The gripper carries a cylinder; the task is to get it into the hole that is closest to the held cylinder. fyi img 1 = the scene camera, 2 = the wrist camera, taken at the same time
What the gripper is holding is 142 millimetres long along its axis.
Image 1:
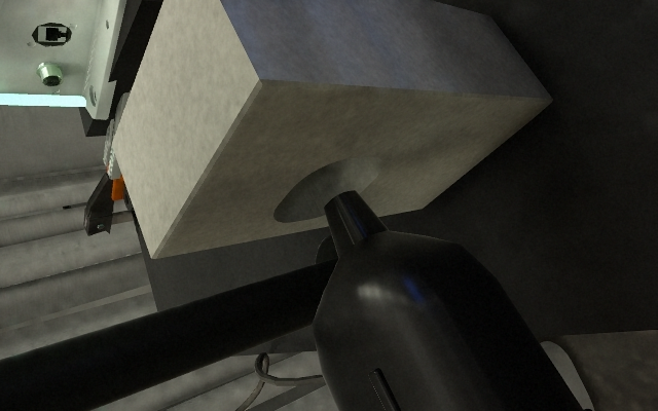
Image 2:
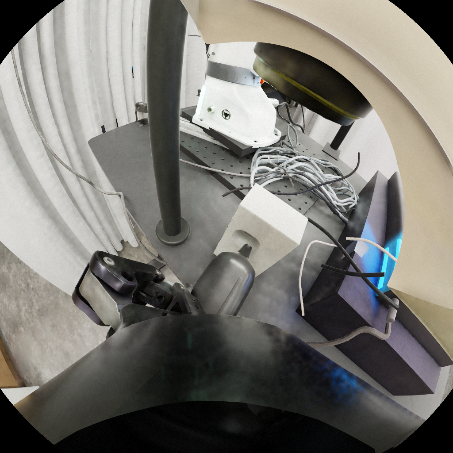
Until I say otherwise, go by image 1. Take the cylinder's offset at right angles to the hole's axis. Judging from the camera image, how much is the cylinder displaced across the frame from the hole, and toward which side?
1.6 mm toward the right
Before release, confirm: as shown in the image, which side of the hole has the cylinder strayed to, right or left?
Right
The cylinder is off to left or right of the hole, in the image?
Right
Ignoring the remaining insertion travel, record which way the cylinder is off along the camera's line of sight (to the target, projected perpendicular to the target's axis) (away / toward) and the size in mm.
Toward, 5.4 mm
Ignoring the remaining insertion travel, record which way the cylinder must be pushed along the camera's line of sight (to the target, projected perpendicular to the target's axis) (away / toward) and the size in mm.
Away, 5.4 mm
